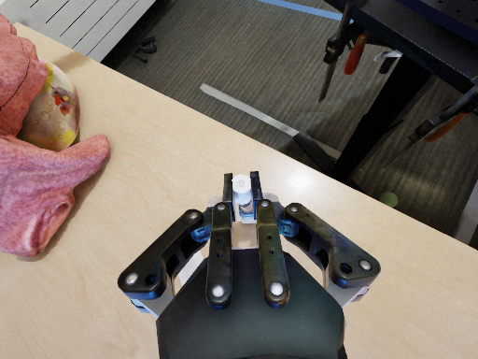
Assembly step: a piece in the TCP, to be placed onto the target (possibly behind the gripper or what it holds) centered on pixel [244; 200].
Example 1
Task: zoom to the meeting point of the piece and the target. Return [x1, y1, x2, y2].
[170, 140, 270, 240]
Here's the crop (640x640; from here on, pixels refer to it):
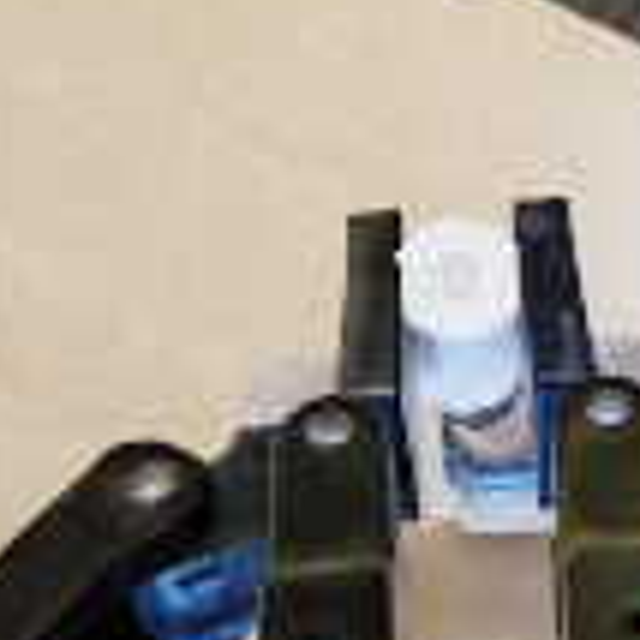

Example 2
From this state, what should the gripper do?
Swing the piece's tail end 8.0 degrees left and 5.5 degrees down in the image, pivoting on its bottom. Shift the piece 4 mm down in the image. Then push it straight on.

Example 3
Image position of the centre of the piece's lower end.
[465, 351]

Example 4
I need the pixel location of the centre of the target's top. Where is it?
[475, 384]

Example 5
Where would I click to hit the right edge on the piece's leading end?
[527, 351]

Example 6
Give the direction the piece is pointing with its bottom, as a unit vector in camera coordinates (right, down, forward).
[0.04, 0.41, 0.91]

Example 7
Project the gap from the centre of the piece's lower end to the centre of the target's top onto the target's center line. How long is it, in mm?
Unclear at this size: probably 0 to 19 mm. A closer look would settle it.

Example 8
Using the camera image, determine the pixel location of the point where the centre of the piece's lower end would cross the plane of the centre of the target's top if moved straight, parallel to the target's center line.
[470, 360]

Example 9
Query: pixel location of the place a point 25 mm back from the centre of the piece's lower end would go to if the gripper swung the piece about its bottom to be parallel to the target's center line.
[432, 303]
